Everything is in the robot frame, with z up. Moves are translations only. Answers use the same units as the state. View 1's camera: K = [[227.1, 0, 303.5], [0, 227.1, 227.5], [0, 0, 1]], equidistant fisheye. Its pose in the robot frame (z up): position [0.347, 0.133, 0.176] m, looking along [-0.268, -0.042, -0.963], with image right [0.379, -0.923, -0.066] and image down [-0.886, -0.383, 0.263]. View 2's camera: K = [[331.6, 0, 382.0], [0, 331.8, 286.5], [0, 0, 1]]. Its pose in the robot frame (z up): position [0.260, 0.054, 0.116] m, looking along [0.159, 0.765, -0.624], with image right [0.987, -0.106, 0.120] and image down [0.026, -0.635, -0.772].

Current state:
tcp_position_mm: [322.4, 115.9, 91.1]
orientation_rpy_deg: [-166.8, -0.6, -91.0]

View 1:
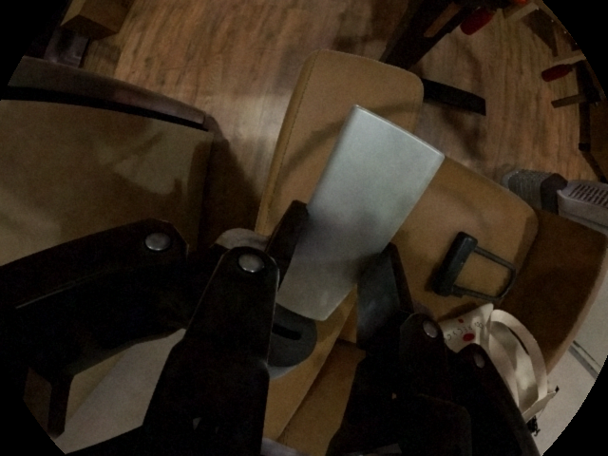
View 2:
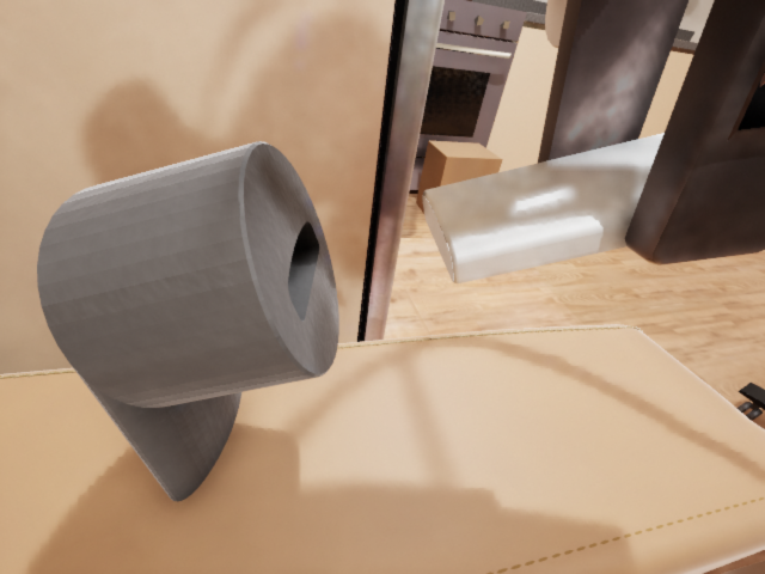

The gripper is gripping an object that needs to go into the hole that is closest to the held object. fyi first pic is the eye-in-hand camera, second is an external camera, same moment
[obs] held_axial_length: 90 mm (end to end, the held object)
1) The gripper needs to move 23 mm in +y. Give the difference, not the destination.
[0.0, 23.0, 0.0]
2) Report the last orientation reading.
[-166.8, -0.6, -91.0]
